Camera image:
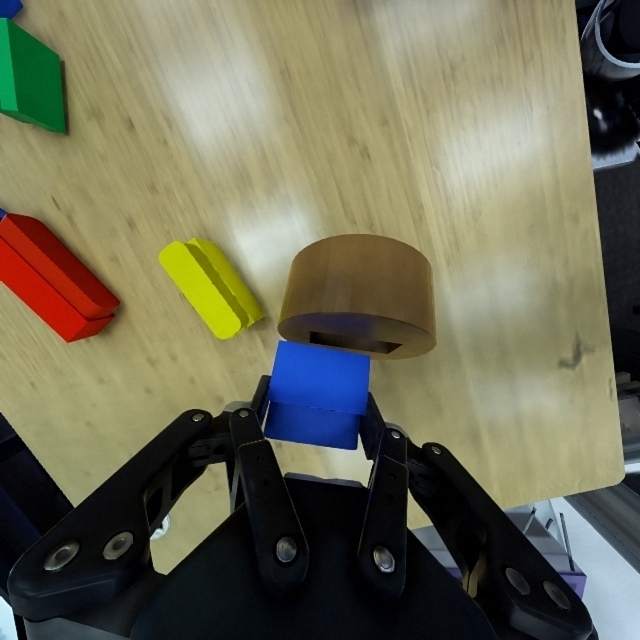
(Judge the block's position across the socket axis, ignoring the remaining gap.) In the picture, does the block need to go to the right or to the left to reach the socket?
It needs to go to the right.

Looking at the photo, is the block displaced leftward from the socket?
Yes

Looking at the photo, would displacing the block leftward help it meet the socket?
No
